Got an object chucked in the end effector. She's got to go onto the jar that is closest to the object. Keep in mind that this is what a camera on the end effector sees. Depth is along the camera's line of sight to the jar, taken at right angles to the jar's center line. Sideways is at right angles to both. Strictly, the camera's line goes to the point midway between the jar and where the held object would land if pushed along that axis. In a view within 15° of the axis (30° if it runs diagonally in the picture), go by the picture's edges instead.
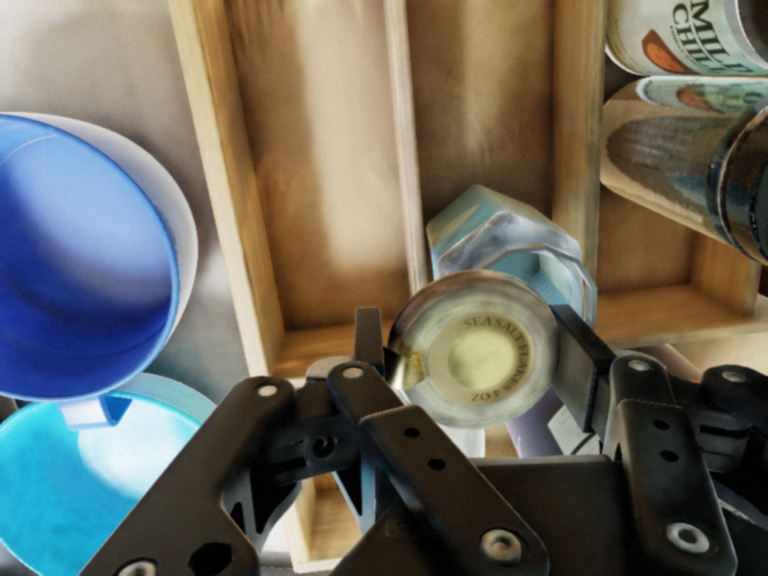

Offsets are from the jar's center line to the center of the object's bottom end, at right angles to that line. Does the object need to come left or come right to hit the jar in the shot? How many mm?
Right, 19.8 mm
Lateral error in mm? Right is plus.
-19.8 mm
